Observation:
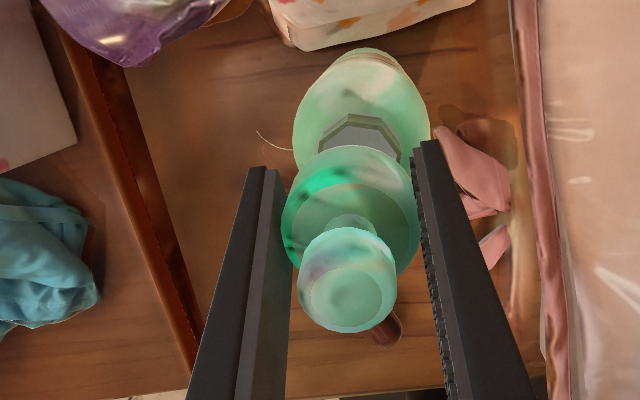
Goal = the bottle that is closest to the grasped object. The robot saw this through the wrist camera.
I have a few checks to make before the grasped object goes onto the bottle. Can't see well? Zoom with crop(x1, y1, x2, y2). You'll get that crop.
crop(240, 30, 530, 320)
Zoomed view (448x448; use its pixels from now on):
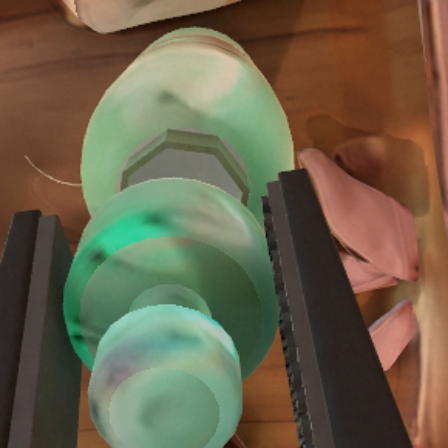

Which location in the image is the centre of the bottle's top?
[181, 206]

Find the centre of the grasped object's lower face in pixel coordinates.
[172, 269]

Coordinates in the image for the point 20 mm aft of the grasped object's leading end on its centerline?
[169, 326]

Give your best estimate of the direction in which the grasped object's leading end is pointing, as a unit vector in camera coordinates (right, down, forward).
[0.08, -0.42, 0.91]

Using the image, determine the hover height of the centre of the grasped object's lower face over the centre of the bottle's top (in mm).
29.1 mm

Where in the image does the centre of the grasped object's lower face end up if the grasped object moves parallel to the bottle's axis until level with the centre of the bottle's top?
[179, 222]

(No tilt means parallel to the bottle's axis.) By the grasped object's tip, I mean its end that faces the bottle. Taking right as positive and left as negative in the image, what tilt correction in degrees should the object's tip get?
2°

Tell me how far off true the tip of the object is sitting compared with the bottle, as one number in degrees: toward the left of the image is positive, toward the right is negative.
2°

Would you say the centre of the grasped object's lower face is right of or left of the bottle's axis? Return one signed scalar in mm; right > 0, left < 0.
-0.1

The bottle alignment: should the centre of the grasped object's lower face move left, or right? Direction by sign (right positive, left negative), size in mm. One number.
0.1

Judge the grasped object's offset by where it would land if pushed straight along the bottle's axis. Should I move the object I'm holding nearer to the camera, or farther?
I should move it nearer.

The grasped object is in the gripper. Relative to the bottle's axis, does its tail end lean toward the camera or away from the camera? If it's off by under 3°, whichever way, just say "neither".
Away

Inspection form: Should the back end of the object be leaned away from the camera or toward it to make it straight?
The back end should be leaned 5° toward the camera.
